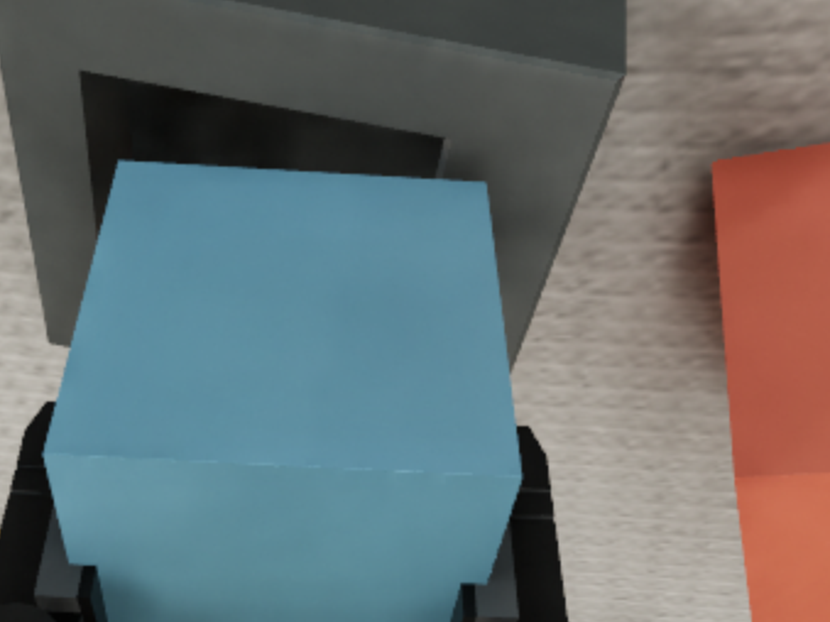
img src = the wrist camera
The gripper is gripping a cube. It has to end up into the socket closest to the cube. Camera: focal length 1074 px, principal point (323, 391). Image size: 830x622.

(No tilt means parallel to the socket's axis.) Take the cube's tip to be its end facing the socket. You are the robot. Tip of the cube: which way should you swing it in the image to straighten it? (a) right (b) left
a
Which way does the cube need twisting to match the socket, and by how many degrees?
Clockwise, 3°
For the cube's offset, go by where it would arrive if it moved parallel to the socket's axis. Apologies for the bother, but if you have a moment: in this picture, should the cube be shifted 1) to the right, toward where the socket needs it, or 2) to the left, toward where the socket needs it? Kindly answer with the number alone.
2
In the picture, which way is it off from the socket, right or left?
right
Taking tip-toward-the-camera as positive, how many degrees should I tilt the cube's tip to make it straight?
5 degrees
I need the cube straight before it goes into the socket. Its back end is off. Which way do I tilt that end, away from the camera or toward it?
Away from the camera.
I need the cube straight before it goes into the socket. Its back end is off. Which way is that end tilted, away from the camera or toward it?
Toward the camera.
